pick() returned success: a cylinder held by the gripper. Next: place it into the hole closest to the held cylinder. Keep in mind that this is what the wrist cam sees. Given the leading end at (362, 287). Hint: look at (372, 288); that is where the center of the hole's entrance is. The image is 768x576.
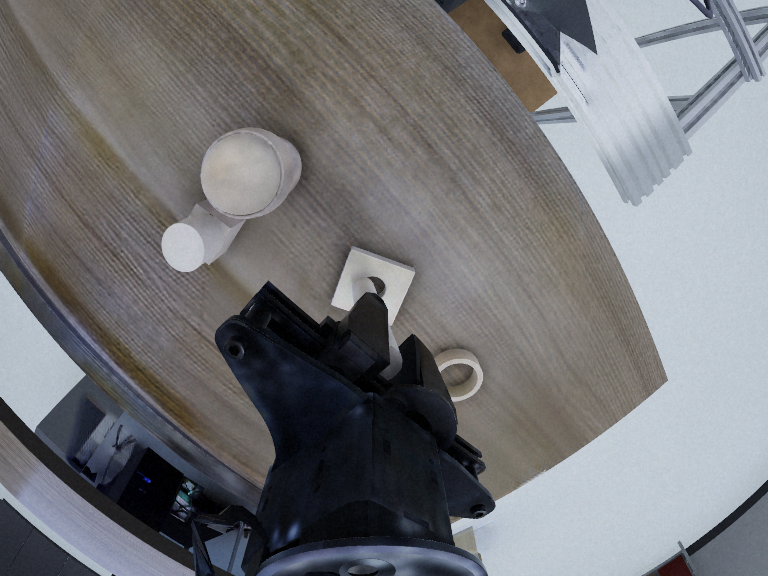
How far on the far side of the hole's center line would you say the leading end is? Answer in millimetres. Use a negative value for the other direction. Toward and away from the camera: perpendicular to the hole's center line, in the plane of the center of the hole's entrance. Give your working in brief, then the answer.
Leading end at (362, 287), hole at (372, 288)
Gap along the axis ≈ 3.5 mm
Pushed straight in, it lands at (363, 286)
Its miss has a component of 2.0 px to the near side
Scale that way ≈ 1.38 px/mm
Offset = 2.0 / 1.38 = 1.4 mm
So: -1.4

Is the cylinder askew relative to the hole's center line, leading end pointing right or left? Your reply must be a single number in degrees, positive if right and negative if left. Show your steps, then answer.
Leading end at (362, 287)
10 mm back along its center line: (364, 291)
If it were straight, that would be at (362, 293)
The difference has a component of 1.7 px right
At about 1.57 px/mm, that's 1.7 / 1.57 = 1.1 mm
Its back end leans asin(1.1 / 10) = 6° that way, so its leading end points left
So: -6

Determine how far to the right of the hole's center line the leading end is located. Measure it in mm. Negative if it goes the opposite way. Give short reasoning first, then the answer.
Leading end at (362, 287), hole at (372, 288)
Gap along the axis ≈ 3.5 mm
Pushed straight in, it lands at (363, 286)
Its miss has a component of 9.8 px left
Scale that way ≈ 1.49 px/mm
Offset = 9.8 / 1.49 = 6.6 mm
So: -6.6
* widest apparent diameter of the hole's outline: 26 px
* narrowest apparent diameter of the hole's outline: 24 px
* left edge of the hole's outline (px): (359, 287)
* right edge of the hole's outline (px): (385, 289)
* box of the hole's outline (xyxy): [360, 276, 385, 300]
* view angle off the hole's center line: 22°
